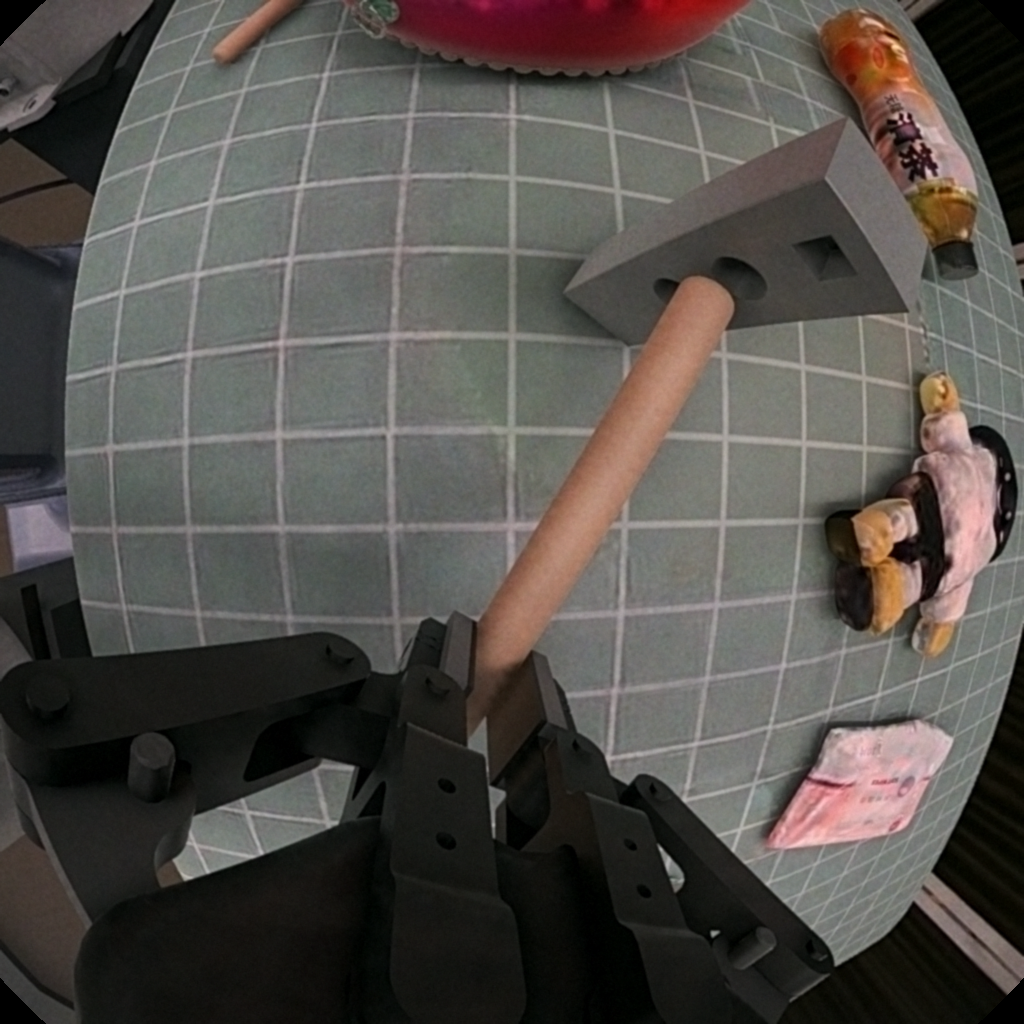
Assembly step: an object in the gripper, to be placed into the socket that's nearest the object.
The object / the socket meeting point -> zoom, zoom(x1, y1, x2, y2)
zoom(600, 220, 830, 450)
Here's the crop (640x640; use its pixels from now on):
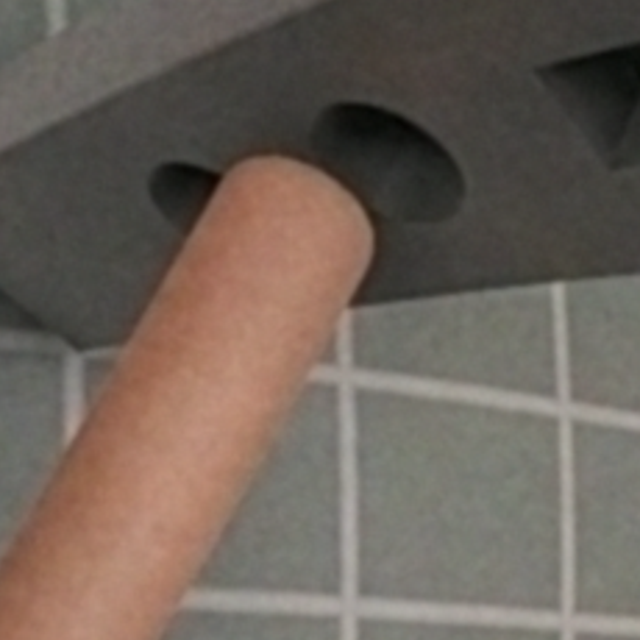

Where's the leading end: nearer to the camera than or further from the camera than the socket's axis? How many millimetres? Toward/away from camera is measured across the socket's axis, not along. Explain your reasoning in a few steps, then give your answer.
Leading end at [311, 194], socket at [386, 164]
Gap along the axis ≈ 5.8 mm
Pushed straight in, it lands at [334, 153]
Its miss has a component of 17.1 px further from the camera
Scale that way ≈ 5.76 px/mm
Offset = 17.1 / 5.76 = 3.0 mm
=> Further, 3.0 mm

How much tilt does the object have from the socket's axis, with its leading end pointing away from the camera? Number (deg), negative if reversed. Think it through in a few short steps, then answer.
Leading end at [311, 194]
30 mm back along its center line: [167, 448]
If it were straight, that would be at [170, 438]
The difference has a component of 11.0 px further from the camera
At about 3.97 px/mm, that's 11.0 / 3.97 = 2.8 mm
Its back end leans asin(2.8 / 30) = 5° that way, so its leading end points nearer to the camera
=> -5
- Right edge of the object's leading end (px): [375, 232]
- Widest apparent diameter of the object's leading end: 150 px
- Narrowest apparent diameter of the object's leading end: 66 px
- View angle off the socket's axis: 54°
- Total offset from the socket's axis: 5.7 mm
